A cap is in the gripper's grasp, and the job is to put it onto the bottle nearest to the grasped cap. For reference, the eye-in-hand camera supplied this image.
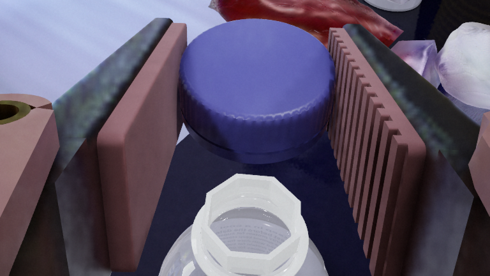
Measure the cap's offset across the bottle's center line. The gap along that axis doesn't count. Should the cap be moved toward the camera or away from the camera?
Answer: toward the camera

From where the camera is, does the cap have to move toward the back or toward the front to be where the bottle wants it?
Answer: front

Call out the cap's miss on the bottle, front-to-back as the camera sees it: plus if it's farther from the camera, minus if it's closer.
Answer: +6.9 mm

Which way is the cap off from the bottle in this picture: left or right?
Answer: left
